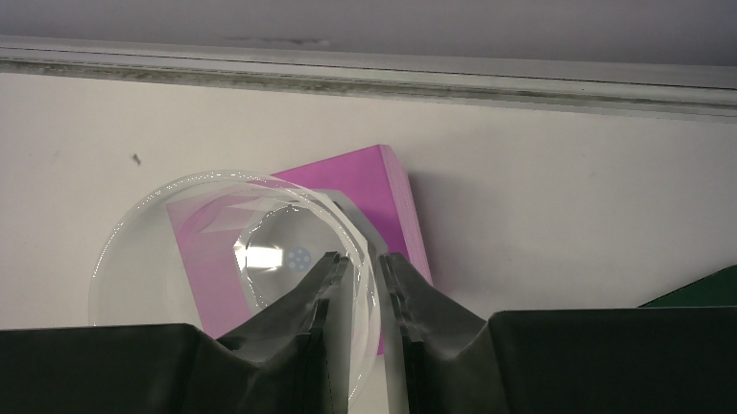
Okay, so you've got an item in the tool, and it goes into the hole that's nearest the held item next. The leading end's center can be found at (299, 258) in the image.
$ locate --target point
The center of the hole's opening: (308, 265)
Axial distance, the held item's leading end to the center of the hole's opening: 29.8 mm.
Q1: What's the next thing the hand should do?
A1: Swing the item's rear end 6° left and 2° down in the image, pivoting on its leading end. Move the item 4.3 mm left and 10.6 mm down in the image. Then push it straight in.
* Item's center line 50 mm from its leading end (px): (269, 284)
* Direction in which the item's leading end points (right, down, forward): [0.07, -0.08, 0.99]
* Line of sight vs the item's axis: 16°
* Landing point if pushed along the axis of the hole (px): (316, 246)
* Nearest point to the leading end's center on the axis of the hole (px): (290, 280)
